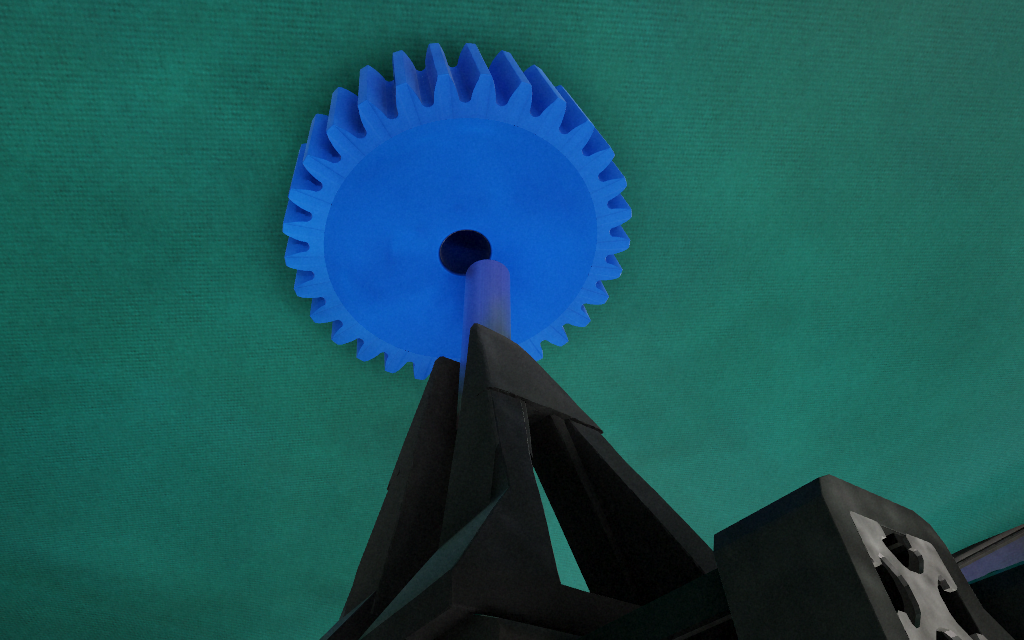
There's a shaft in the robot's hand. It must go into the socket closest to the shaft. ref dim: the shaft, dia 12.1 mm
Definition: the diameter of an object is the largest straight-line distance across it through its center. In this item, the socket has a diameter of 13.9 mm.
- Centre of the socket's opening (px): x=465, y=253
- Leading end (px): x=487, y=275
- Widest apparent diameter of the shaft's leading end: 44 px
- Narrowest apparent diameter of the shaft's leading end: 34 px
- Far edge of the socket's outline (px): x=470, y=273
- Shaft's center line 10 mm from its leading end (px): x=487, y=300
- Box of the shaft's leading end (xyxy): [465, 258, 509, 292]
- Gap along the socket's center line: 9.3 mm
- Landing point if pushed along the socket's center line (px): x=483, y=258
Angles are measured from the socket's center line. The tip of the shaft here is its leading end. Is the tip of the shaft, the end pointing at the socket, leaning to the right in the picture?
Yes
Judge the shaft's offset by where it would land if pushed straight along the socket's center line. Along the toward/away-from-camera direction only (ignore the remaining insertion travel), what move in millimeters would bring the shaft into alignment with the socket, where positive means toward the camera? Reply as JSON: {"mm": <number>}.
{"mm": 3.1}
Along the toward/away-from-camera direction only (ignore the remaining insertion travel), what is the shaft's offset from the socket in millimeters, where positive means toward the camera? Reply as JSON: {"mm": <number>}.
{"mm": -3.1}
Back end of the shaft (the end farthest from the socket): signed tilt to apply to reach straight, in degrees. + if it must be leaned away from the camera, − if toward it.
-5.3°
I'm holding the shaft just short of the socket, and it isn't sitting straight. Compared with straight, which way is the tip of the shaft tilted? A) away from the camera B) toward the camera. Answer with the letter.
B
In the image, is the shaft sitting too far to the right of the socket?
Yes
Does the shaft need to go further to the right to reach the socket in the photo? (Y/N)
N
